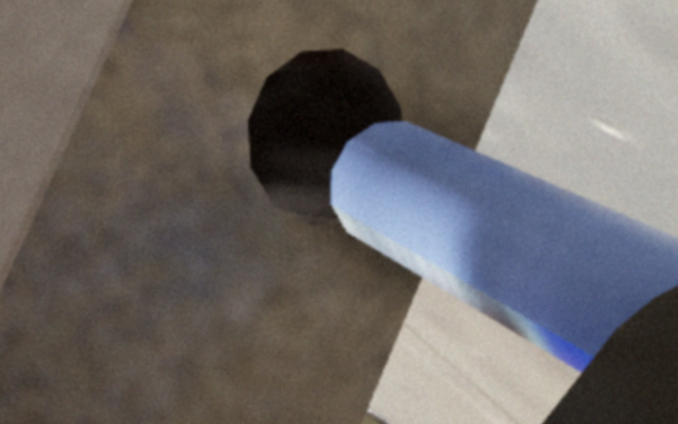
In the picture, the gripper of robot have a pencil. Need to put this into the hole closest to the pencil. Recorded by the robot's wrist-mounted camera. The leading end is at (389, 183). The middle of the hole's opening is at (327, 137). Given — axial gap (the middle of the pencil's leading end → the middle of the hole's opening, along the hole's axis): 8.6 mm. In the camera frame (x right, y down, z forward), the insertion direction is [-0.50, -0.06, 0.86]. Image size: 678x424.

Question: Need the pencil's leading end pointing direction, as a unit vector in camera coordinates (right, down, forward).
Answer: [-0.39, -0.21, 0.90]
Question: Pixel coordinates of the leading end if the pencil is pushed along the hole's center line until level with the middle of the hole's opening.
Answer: (327, 178)
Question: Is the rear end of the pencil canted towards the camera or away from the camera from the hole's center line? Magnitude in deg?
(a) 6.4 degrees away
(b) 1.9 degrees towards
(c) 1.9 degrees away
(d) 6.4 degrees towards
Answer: d
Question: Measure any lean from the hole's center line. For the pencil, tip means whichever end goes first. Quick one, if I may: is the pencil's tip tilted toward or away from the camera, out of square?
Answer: Away
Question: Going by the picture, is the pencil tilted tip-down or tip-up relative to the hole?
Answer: tip-up
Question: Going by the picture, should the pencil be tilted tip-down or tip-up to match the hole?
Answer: tip-down
